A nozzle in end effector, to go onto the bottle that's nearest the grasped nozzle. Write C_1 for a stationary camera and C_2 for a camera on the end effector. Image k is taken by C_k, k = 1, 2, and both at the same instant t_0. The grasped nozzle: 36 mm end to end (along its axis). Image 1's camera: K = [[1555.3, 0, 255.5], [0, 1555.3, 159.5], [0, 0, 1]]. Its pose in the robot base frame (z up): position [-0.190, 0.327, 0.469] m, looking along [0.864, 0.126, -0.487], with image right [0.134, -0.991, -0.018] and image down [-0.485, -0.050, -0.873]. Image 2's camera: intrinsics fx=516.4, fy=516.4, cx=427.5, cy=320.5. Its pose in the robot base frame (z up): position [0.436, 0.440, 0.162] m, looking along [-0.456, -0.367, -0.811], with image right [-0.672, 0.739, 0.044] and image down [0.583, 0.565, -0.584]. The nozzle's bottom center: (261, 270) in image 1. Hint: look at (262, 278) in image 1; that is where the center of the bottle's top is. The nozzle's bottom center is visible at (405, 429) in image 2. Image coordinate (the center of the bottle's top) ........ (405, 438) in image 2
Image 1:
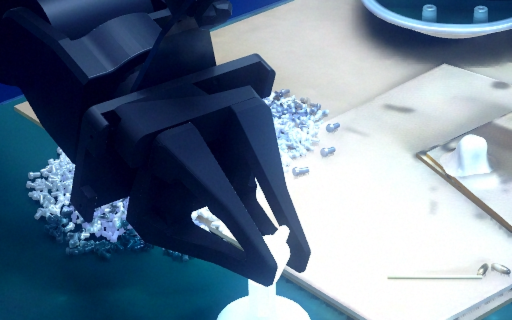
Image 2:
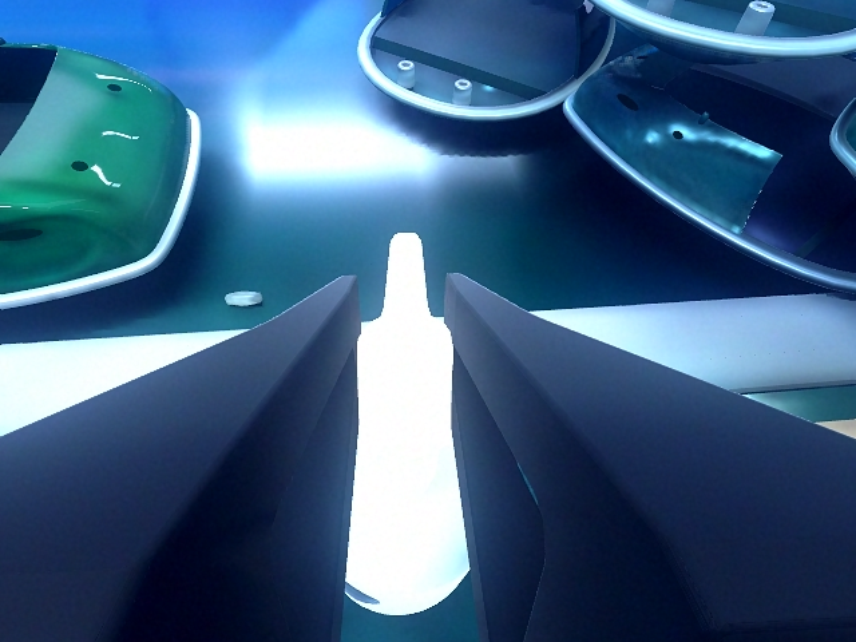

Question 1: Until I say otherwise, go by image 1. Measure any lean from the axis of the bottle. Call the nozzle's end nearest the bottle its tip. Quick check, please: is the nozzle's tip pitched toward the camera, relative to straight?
No
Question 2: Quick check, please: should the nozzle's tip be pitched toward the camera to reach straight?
Yes
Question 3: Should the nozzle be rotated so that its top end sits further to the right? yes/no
no
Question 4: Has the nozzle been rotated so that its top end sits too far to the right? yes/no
yes
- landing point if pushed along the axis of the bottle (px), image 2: (405, 438)
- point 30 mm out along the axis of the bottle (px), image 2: (407, 354)
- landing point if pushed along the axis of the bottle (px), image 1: (262, 278)
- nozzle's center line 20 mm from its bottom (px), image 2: (402, 329)
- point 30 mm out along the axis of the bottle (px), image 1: (260, 223)
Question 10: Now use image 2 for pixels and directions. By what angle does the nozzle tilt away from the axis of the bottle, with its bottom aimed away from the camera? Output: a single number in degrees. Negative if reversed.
-31
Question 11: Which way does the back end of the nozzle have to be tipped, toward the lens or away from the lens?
Toward the lens
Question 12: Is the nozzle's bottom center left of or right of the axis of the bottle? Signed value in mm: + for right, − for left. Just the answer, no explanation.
0.0
